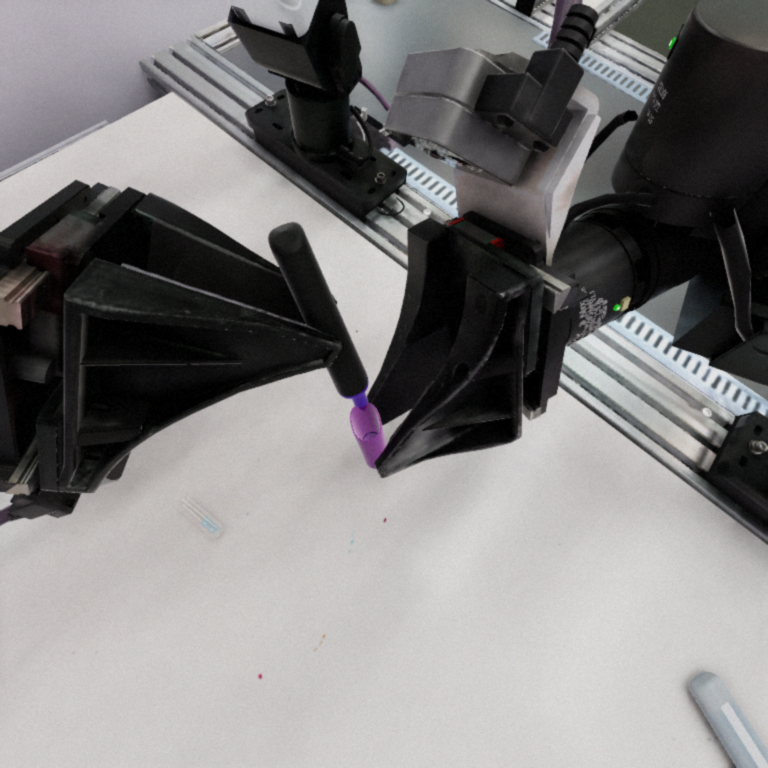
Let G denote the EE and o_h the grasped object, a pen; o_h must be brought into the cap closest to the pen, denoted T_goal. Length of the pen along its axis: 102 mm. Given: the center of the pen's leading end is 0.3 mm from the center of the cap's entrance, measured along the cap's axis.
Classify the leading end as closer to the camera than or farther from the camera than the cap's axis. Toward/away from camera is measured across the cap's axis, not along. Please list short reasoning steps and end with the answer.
Leading end at (364, 409), cap at (365, 420)
Gap along the axis ≈ 0.3 mm
Pushed straight in, it lands at (364, 409)
Its miss has a component of 10.9 px farther from the camera
Scale that way ≈ 1.4 px/mm
Offset = 10.9 / 1.4 = 7.8 mm
Answer: Farther

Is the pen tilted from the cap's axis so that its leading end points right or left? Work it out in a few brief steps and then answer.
Leading end at (364, 409)
50 mm back along its center line: (334, 343)
If it were straight, that would be at (342, 340)
The difference has a component of 8.4 px left
At about 2.22 px/mm, that's 8.4 / 2.22 = 3.8 mm
Its rear end leans asin(3.8 / 50) = 4° that way, so its leading end points right
Answer: Right
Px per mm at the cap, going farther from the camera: 1.4
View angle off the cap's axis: 39°
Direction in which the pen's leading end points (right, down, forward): [0.23, 0.65, 0.72]
